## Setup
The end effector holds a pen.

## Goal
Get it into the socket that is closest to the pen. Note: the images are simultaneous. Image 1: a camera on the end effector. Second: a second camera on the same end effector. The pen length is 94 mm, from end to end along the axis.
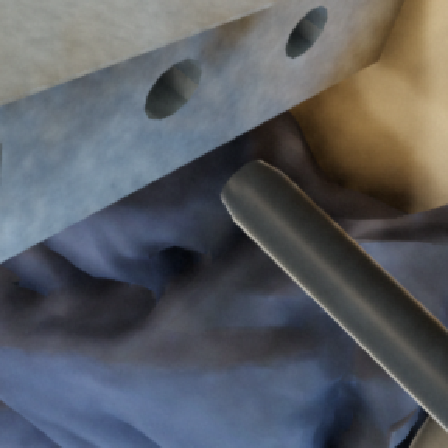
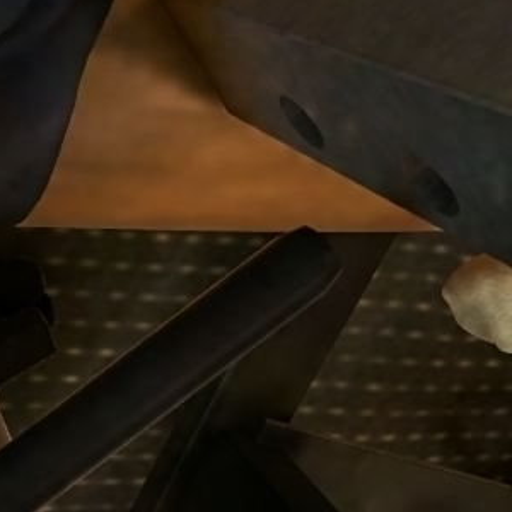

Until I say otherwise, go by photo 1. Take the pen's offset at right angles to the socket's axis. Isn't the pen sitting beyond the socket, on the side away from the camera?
Yes

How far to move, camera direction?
1.9 mm toward the camera.

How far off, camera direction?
1.9 mm too far from the camera.

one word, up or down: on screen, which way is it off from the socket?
down

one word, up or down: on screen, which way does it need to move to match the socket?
up

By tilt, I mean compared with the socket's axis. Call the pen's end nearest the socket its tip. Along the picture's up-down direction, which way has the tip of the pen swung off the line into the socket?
Upward
